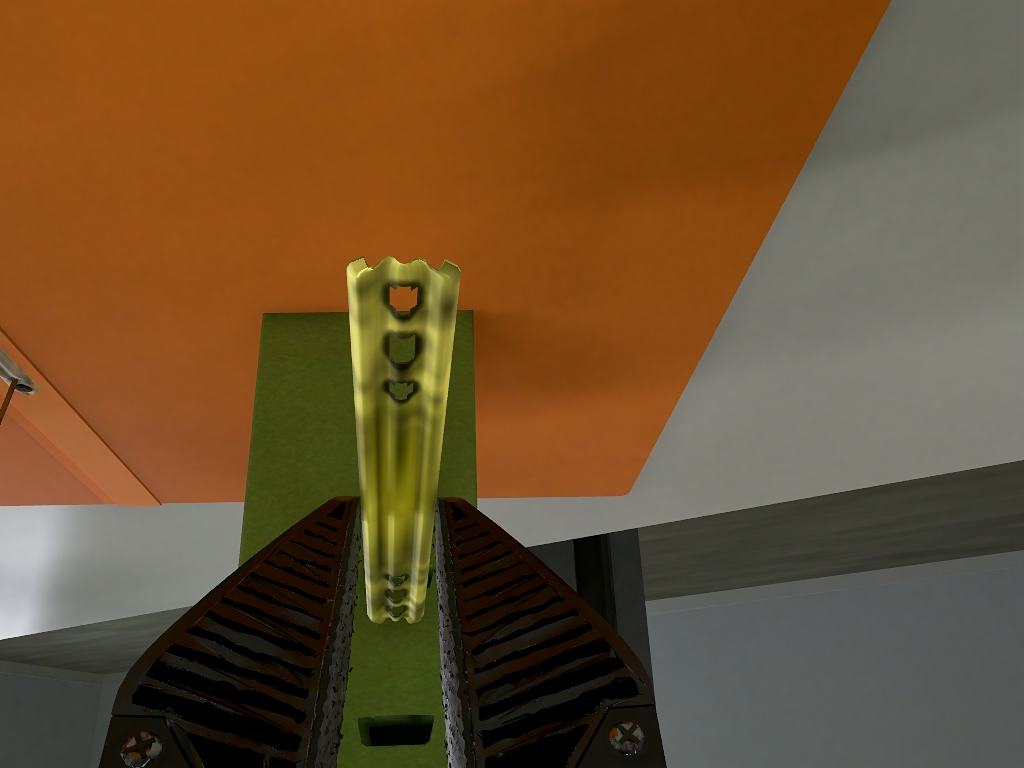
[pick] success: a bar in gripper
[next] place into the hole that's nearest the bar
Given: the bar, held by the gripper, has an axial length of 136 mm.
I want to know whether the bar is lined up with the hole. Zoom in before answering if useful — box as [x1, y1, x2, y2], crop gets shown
[270, 530, 460, 720]
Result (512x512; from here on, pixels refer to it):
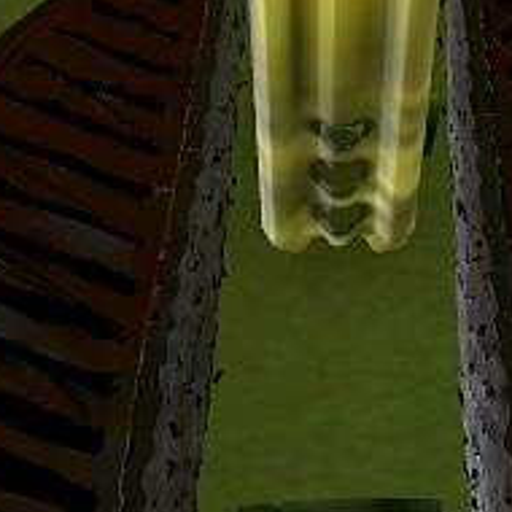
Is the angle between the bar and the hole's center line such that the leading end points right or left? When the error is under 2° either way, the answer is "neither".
left
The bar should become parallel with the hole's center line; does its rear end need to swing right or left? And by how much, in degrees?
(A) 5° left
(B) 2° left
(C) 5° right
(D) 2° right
A
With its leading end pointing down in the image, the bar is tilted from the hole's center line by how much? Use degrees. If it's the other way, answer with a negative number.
+6
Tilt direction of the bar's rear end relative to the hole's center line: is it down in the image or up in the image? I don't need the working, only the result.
up
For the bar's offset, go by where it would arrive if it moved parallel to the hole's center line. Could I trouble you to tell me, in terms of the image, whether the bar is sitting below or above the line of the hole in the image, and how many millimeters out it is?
Below, 12.5 mm
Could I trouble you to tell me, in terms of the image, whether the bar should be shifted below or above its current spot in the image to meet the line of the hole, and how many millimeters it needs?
Above, 12.5 mm
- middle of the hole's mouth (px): (346, 127)
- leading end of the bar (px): (338, 242)
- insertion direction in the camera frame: [-0.03, 0.43, 0.90]
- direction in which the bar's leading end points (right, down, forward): [-0.12, 0.53, 0.84]
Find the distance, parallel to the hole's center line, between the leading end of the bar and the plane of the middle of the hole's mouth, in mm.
Unclear from nearly end-on: probably 1 to 26 mm. A side view would help.
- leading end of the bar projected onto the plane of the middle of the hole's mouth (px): (346, 260)
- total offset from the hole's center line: 12.5 mm
